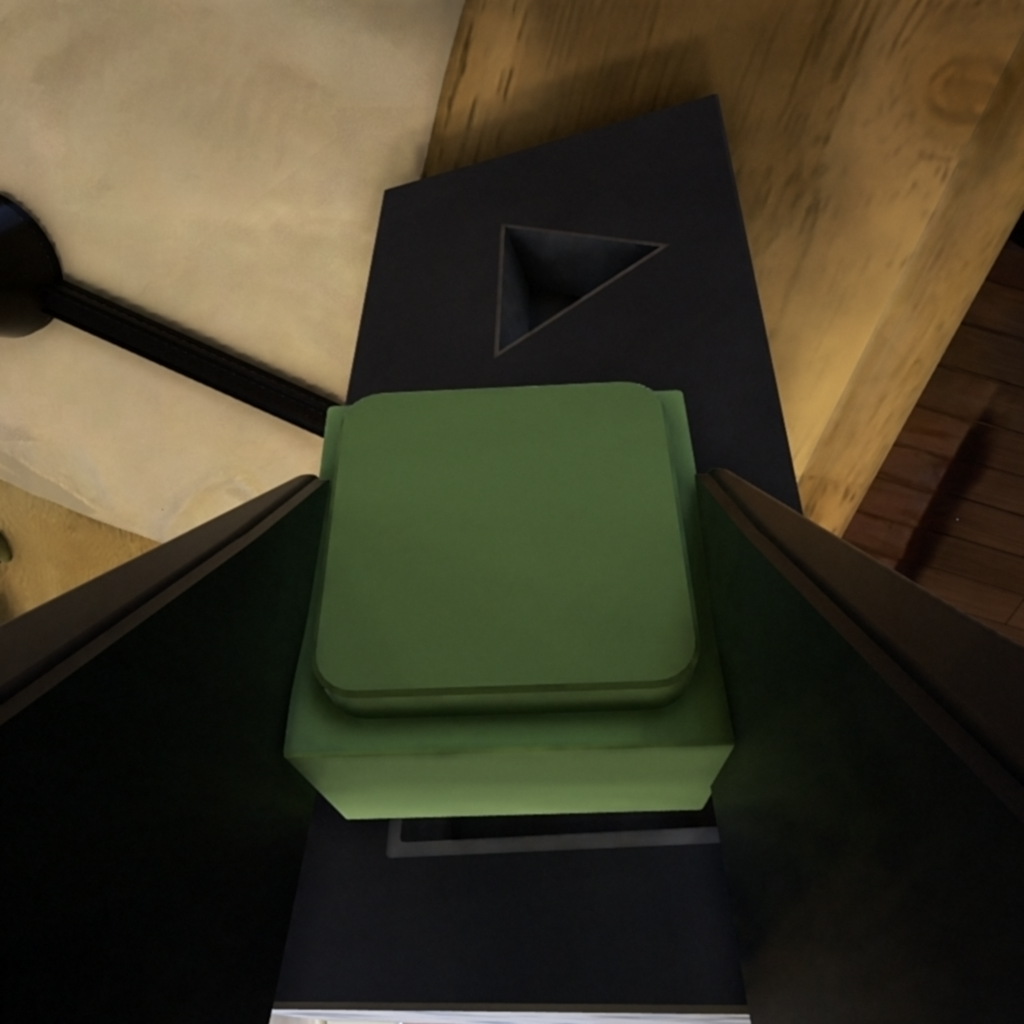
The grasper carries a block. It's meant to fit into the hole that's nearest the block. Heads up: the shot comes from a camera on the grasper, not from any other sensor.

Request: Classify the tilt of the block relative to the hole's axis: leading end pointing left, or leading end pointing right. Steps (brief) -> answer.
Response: Leading end at [518, 647]
20 mm back along its center line: [506, 546]
If it were straight, that would be at [440, 545]
The difference has a component of 63.7 px right
At about 12.03 px/mm, that's 63.7 / 12.03 = 5.3 mm
Its rear end leans asin(5.3 / 20) = 15° that way, so its leading end points left
Answer: Left

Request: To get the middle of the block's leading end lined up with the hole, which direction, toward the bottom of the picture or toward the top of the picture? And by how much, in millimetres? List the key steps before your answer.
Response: Leading end at [518, 647], hole at [553, 676]
Gap along the axis ≈ 15.7 mm
Pushed straight in, it lands at [561, 704]
Its miss has a component of 29.6 px toward the bottom of the picture
Scale that way ≈ 8.25 px/mm
Offset = 29.6 / 8.25 = 3.6 mm
Answer: Up, 3.6 mm

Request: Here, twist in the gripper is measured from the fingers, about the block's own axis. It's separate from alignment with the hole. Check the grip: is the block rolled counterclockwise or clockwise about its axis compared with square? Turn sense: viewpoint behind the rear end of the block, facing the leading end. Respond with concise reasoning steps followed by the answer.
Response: Across its leading end, its midline runs from [357, 653] to [681, 642]
Square in the fingers, that would run from [358, 648] to [682, 647]
So it's rolled about 2° counterclockwise
Answer: Counterclockwise

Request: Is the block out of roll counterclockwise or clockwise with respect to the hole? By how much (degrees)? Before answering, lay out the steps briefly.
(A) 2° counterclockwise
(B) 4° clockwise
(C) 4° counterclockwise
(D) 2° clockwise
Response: Across its leading end, its midline runs from [357, 653] to [681, 642]
Matched to the hole, that would run from [358, 648] to [682, 647]
So it's rolled about 2° counterclockwise
Answer: A

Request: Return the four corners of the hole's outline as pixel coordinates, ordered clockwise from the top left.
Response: [425, 566], [692, 525], [726, 826], [398, 842]

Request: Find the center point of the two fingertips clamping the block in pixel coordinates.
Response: [503, 505]

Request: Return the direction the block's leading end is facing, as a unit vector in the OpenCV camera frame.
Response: [0.05, 0.54, 0.84]

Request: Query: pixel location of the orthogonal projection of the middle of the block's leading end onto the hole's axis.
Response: [510, 616]
